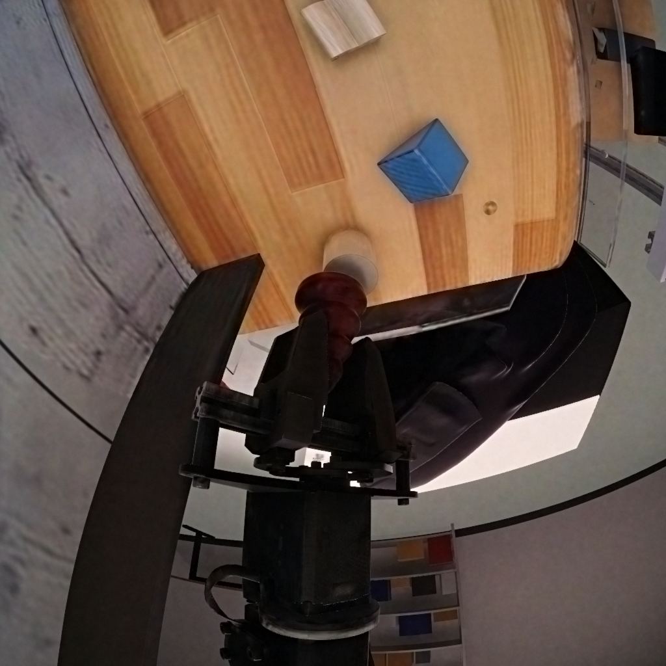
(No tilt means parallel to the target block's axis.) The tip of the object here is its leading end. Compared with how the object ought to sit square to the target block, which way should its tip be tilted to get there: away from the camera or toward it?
Away from the camera

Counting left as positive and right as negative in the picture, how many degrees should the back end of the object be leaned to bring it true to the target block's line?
-2°

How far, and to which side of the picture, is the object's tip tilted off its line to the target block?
2° to the right

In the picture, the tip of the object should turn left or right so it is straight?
left

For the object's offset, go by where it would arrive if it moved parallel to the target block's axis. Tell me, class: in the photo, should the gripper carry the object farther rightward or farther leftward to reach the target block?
It should carry it farther rightward.

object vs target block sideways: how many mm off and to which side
9 mm, left

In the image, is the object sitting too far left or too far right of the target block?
Left
